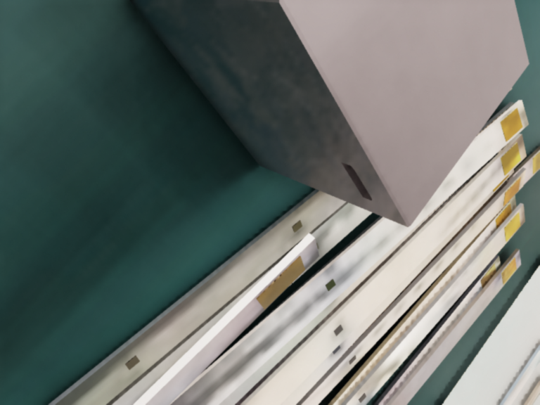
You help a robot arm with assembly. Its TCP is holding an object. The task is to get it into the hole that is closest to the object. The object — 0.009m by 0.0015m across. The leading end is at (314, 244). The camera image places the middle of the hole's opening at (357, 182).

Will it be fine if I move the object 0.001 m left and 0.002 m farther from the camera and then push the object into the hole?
Not yet. Swing the object's back end 8 deg right, pivoting on its leading end. Roll it 26 deg counterclockwise, as seen from its back end. Then make that move, and guide it straight in.
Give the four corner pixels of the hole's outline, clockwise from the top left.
(341, 162), (352, 166), (373, 201), (362, 197)
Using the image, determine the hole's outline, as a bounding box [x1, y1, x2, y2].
[341, 162, 373, 201]
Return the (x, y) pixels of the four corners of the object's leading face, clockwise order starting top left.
(309, 232), (315, 238), (319, 256), (314, 251)
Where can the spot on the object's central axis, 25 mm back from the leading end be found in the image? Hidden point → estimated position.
(202, 355)
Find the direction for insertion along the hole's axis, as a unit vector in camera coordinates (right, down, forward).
[0.62, -0.76, 0.22]
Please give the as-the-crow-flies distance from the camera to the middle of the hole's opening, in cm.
9.8 cm
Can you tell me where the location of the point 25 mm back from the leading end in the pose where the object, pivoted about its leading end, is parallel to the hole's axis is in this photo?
(217, 370)
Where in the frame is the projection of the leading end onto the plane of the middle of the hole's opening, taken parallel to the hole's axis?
(363, 181)
